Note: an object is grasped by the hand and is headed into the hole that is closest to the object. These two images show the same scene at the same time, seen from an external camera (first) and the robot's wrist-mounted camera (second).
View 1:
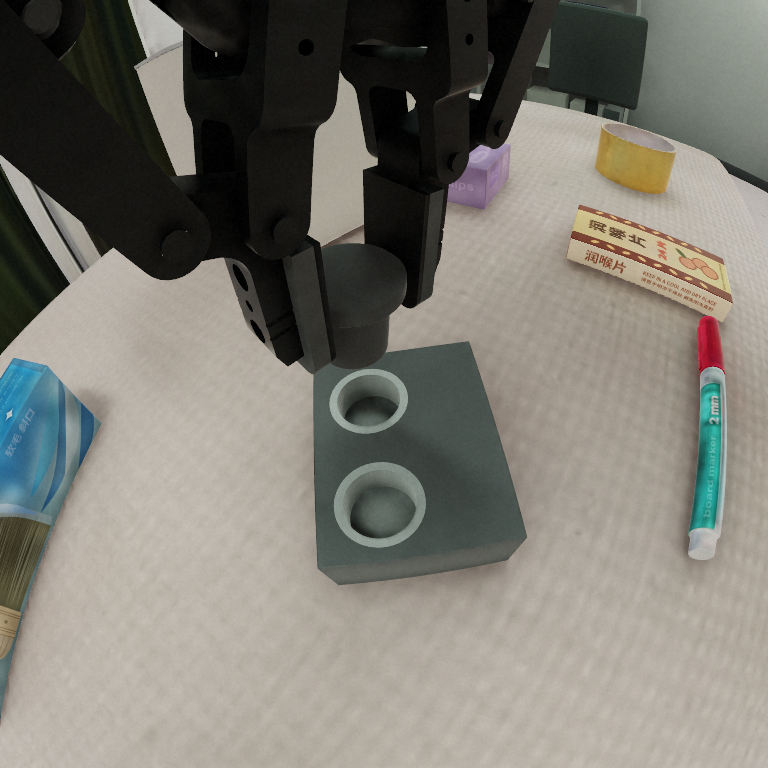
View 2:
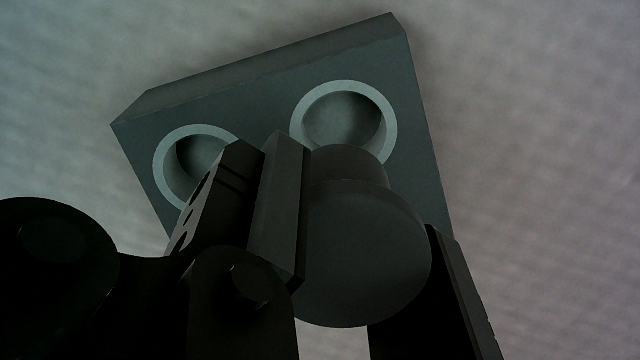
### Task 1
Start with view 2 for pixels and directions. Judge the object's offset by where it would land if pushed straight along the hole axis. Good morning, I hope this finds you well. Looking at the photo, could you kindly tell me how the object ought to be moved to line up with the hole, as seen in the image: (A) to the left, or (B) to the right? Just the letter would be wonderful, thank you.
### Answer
B

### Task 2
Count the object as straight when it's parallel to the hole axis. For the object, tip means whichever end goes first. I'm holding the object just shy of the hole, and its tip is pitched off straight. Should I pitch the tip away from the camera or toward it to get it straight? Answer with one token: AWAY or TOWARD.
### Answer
AWAY

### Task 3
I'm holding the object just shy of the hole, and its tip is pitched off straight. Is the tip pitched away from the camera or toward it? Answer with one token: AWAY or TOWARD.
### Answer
TOWARD
